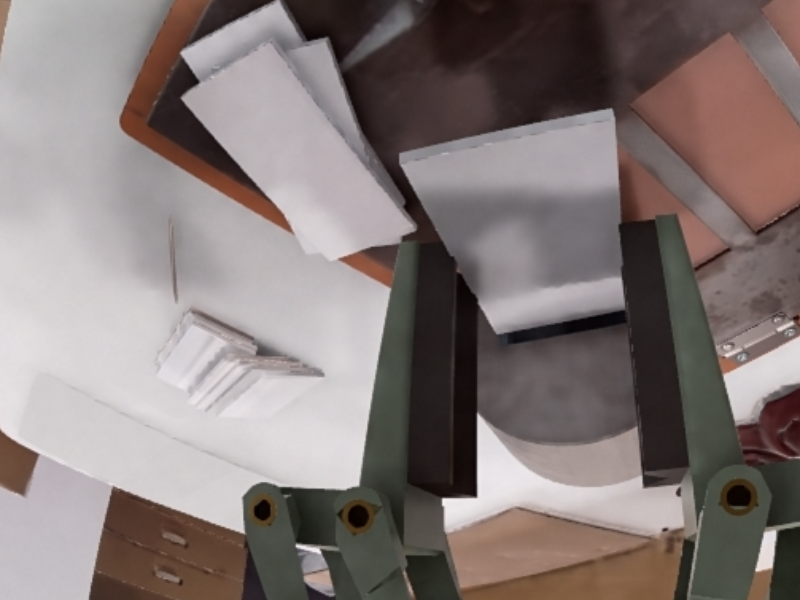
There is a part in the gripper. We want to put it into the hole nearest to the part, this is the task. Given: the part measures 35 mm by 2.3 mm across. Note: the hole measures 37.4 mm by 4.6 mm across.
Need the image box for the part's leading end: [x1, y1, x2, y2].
[496, 301, 625, 334]
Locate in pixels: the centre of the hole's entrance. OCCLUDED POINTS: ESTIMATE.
(573, 325)
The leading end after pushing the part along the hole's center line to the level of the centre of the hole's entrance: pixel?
(564, 328)
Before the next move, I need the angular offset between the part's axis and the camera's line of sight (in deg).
24 degrees
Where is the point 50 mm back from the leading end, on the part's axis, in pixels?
(529, 218)
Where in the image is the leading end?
(560, 318)
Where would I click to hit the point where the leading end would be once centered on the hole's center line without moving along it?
(569, 315)
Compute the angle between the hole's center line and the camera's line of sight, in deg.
36 degrees
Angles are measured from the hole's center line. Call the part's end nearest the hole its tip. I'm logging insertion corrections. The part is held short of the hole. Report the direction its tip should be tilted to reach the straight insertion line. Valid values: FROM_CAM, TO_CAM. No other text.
TO_CAM
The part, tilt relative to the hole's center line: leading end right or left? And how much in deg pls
Left, 2 degrees
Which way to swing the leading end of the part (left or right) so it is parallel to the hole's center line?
Right
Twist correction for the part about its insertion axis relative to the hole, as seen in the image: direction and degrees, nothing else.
clockwise 3°
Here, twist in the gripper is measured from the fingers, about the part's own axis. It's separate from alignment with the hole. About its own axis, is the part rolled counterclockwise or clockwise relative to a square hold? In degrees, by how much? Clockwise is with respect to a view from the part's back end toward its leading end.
Counterclockwise, 6 degrees
